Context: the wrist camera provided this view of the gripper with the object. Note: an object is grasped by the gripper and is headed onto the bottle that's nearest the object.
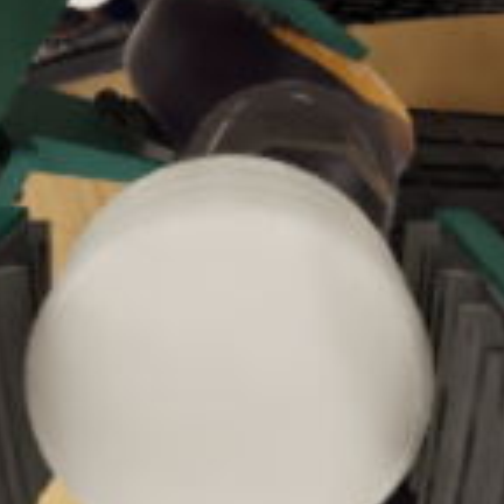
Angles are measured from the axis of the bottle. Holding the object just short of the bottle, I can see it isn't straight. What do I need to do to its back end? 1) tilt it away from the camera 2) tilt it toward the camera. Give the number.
1

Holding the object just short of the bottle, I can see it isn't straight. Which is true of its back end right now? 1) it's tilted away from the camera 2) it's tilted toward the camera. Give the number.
2

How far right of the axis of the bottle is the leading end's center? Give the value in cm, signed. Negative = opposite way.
-0.92

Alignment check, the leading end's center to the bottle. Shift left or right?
Right

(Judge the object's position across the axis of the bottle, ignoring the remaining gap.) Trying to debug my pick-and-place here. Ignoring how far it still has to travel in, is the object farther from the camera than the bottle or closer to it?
Closer

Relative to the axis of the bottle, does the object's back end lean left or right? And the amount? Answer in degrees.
1° right
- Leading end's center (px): (230, 322)
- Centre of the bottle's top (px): (297, 231)
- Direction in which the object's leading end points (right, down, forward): [0.00, -0.40, 0.92]
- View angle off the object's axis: 24°
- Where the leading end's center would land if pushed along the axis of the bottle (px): (234, 198)
